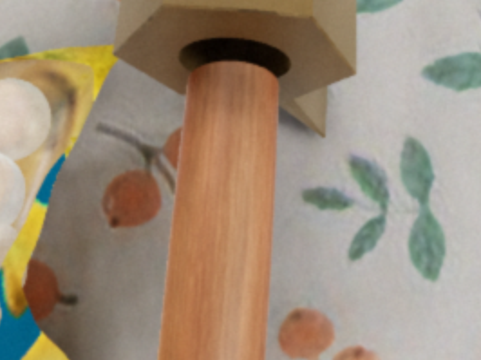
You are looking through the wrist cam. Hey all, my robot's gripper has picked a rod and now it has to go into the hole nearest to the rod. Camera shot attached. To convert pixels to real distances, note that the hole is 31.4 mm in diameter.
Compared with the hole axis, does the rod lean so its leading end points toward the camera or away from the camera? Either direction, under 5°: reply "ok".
away

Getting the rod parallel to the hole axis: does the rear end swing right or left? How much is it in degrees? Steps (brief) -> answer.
Leading end at (233, 83)
50 mm back along its center line: (221, 253)
If it were straight, that would be at (219, 256)
The difference has a component of 1.4 px right
At about 3.76 px/mm, that's 1.4 / 3.76 = 0.4 mm
Its rear end leans asin(0.4 / 50) = 0° that way
=> 0°

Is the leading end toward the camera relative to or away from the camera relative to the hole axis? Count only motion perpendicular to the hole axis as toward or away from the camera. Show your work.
Leading end at (233, 83), hole at (234, 62)
Gap along the axis ≈ 4.3 mm
Pushed straight in, it lands at (234, 69)
Its miss has a component of 7.5 px away from the camera
Scale that way ≈ 1.4 px/mm
Offset = 7.5 / 1.4 = 5.4 mm
=> away
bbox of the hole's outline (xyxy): [178, 37, 291, 83]
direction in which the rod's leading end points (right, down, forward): [0.08, -0.99, 0.13]
